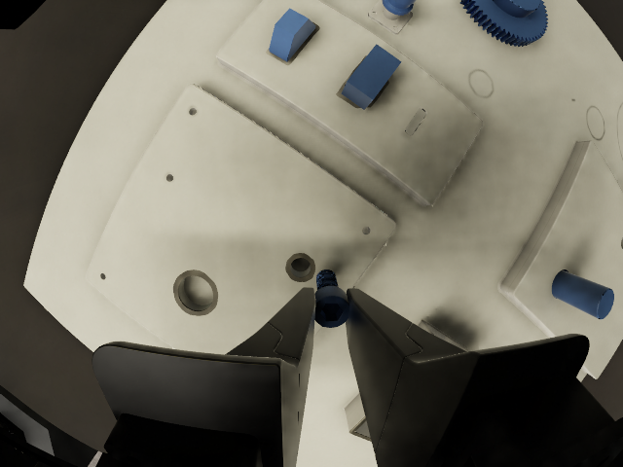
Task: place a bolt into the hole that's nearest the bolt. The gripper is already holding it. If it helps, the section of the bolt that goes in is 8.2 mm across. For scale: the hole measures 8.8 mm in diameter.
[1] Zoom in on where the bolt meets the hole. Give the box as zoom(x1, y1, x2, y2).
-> zoom(270, 220, 400, 350)
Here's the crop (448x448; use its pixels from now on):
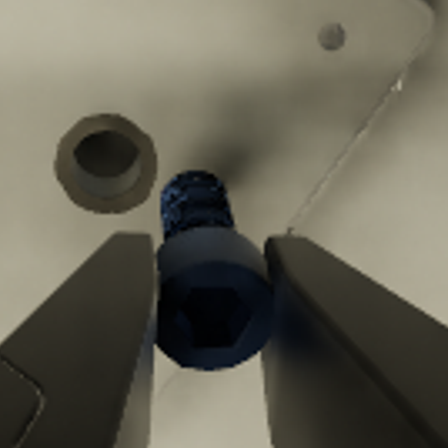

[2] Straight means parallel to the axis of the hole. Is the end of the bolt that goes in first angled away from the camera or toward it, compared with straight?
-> toward

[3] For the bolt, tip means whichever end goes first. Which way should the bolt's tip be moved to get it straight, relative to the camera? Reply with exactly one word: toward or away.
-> away

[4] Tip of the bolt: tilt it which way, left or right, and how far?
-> 2° to the left

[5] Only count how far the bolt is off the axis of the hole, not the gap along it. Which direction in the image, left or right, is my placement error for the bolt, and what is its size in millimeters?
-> Right, 9.8 mm

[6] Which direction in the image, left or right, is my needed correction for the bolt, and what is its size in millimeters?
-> Left, 9.8 mm

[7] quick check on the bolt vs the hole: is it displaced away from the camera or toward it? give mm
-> away from the camera, 4.9 mm

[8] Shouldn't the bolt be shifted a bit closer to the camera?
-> Yes
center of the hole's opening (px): (106, 165)
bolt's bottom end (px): (193, 198)
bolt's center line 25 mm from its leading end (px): (210, 301)
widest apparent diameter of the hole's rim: 72 px
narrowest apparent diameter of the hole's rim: 69 px
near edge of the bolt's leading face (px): (188, 167)
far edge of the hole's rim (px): (112, 199)
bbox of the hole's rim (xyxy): [70, 130, 142, 199]
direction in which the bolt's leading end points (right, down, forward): [-0.03, -0.28, 0.96]

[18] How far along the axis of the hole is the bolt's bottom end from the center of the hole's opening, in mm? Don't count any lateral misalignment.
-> Can't tell exactly when looking along the axis: probably 0 to 7 mm. A look from the side would settle it.
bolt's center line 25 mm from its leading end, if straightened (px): (214, 271)
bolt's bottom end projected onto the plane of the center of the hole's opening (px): (191, 190)
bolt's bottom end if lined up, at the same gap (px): (106, 173)
